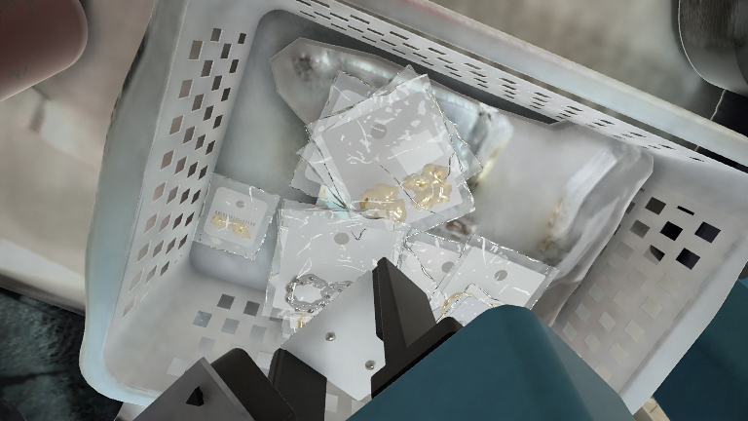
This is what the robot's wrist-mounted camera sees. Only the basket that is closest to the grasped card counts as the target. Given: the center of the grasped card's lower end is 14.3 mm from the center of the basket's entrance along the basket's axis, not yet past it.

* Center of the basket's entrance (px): (427, 285)
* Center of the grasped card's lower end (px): (363, 339)
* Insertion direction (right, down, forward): [-0.08, -0.45, 0.89]
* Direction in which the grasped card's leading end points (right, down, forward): [-0.08, -0.45, 0.89]
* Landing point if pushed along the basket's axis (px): (361, 316)
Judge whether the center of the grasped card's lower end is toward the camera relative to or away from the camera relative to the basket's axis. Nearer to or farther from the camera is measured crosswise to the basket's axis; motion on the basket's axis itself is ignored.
Away
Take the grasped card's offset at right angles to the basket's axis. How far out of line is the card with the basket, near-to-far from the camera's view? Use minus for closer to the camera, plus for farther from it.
+9.1 mm
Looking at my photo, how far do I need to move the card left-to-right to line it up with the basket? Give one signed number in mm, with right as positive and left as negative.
+29.1 mm
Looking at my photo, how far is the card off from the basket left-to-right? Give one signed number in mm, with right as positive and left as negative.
-29.1 mm
